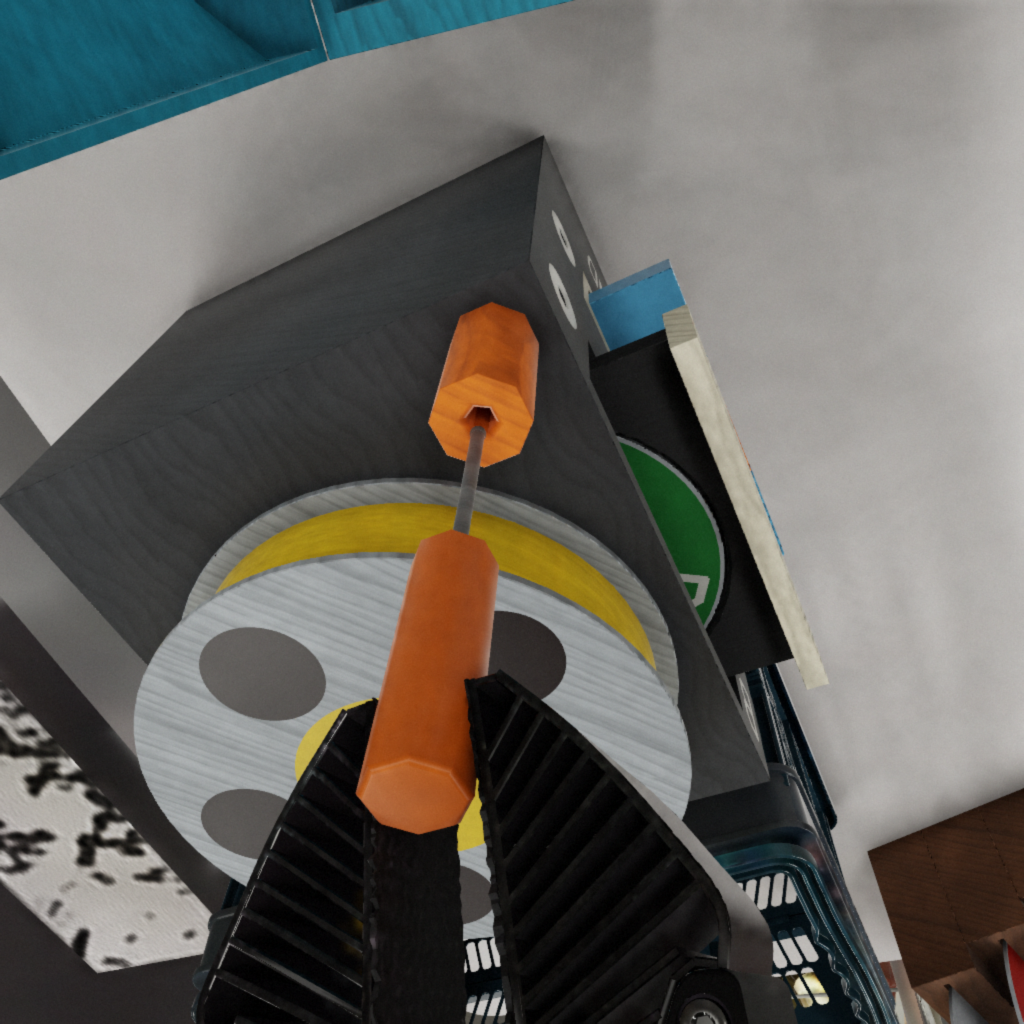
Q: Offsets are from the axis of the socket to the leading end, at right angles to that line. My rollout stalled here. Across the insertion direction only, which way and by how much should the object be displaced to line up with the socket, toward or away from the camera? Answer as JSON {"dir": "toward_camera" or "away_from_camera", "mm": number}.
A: {"dir": "away_from_camera", "mm": 1.5}
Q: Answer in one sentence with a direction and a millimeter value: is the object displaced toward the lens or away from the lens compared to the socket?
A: It is displaced 1.5 mm toward the lens.
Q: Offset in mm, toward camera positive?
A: 1.5 mm
